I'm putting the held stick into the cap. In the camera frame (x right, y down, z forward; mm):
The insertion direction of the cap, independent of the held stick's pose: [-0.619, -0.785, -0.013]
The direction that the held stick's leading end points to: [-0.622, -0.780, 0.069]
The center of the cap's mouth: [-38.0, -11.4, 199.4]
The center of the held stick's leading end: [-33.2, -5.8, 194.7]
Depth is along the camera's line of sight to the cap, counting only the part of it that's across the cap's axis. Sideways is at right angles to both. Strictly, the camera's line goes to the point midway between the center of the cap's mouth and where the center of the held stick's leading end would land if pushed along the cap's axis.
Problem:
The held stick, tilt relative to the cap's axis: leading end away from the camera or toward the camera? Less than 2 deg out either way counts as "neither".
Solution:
away
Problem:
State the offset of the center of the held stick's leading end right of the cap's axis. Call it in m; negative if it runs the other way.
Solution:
-0.0002
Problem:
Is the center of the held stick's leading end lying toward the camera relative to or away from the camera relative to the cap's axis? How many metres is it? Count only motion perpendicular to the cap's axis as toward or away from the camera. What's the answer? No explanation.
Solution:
toward, 0.0048 m
